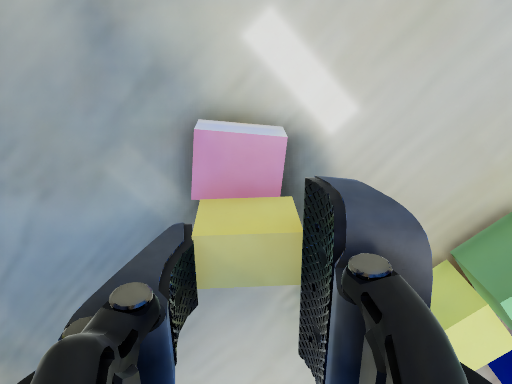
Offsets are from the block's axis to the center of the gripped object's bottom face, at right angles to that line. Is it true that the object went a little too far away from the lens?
Yes

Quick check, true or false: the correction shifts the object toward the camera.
True

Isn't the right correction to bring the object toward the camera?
Yes

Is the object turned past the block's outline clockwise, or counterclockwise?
counterclockwise

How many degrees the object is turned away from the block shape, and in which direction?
6.9° counterclockwise

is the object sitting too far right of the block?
yes
